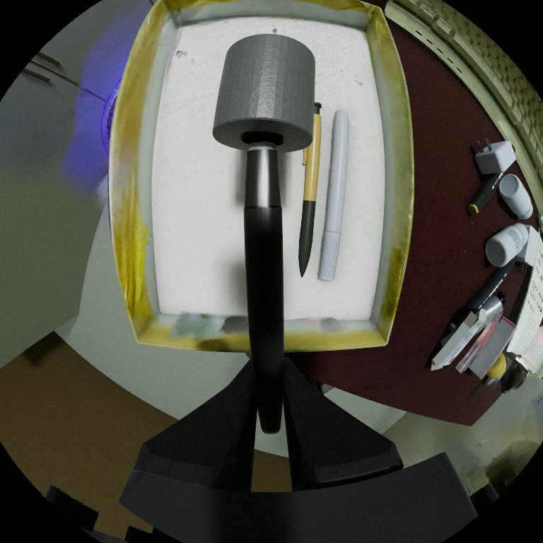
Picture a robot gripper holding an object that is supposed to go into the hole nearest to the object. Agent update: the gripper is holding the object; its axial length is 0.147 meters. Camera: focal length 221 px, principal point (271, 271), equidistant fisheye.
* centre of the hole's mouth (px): (262, 139)
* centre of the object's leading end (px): (262, 145)
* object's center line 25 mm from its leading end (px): (263, 207)
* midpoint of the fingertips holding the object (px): (269, 366)
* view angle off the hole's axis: 70°
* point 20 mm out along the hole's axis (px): (258, 187)
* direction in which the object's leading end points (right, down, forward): [-0.02, -0.97, -0.23]
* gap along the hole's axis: 2.3 mm
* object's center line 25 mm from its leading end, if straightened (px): (257, 206)

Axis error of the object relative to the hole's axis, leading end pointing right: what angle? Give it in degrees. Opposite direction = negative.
-5

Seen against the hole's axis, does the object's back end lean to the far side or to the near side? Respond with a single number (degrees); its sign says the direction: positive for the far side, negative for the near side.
-1

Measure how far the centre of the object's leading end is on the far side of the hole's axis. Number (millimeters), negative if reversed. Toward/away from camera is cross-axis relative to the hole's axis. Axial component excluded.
+1.6
